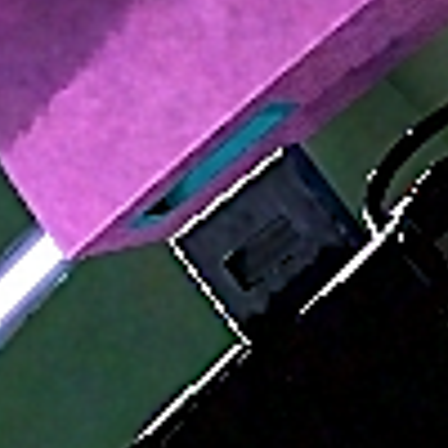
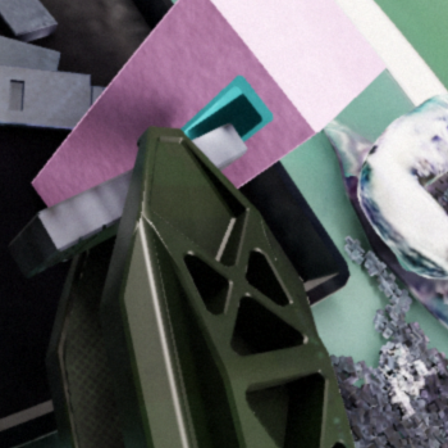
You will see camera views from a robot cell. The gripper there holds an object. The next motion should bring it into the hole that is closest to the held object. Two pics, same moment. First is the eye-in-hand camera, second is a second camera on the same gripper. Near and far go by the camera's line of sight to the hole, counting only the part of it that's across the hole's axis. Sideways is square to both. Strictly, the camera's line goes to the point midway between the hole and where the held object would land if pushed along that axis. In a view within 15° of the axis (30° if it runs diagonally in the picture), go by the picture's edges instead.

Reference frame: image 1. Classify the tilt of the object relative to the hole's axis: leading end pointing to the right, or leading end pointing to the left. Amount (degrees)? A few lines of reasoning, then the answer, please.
Leading end at x=232, y=190
10 mm back along its center line: x=282, y=257
If it were straight, that would be at x=279, y=258
The difference has a component of 3.0 px to the right
At about 8.43 px/mm, that's 3.0 / 8.43 = 0.4 mm
Its rear end leans asin(0.4 / 10) = 2° that way, so its leading end points to the left
=> 2° left
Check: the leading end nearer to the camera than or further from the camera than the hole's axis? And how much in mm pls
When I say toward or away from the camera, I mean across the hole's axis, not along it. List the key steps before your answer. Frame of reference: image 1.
Image 1: leading end at x=232, y=190, hole at x=212, y=166
Image 2: leading end at x=210, y=158, hole at x=218, y=128
Let g be the gap along the axis, d the offset away from image 1's camera, and s the offset to the right in image 1
s ≈ 0.2 mm
In image 1 it looks 3.8 mm out along the axis: 0.97 g + 0.23 d = 3.8
In image 2 it looks 3.8 mm across the axis (down is positive): -0.94 d - 0.33 s = 3.8
Solving: g = 4.9 mm, d = -4.1 mm
=> 4.1 mm nearer
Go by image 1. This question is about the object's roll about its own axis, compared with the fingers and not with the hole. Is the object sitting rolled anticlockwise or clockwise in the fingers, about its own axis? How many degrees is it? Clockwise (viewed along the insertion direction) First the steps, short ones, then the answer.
Across its leading end, its midline runs from x=176, y=236 to x=290, y=143
Square in the fingers, that would run from x=179, y=234 to x=287, y=145
So it's rolled about 5° clockwise
=> 5° clockwise
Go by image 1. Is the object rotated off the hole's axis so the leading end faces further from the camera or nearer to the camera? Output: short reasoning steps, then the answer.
If it were straight, the object would be seen about 78° from end-on
It's seen about 85° from end-on
Its rear end leans 85 - 78 = 7° further from the camera, so its leading end points nearer to the camera
=> Nearer
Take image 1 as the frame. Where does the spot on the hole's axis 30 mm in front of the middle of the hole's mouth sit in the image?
x=352, y=366
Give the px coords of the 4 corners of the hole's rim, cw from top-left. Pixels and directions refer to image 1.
x=138, y=218, x=259, y=114, x=286, y=114, x=169, y=212
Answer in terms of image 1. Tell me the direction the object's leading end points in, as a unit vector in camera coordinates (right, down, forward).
[-0.60, -0.80, -0.04]
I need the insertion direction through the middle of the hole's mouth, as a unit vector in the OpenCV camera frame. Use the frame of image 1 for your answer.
[-0.57, -0.82, 0.08]
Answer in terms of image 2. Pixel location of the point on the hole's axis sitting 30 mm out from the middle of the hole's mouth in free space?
x=110, y=204
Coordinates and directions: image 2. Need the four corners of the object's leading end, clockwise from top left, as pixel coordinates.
x=177, y=165, x=230, y=121, x=249, y=150, x=193, y=192
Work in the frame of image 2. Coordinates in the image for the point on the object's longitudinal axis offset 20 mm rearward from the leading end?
x=133, y=199
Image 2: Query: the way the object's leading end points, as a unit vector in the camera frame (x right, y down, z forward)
[0.68, -0.27, 0.69]
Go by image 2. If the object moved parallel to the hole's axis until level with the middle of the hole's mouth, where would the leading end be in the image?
x=225, y=147
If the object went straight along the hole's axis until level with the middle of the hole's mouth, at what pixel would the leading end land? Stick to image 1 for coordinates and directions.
x=209, y=158
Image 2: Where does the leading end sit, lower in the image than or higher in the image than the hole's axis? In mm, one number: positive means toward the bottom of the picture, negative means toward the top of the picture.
3.8
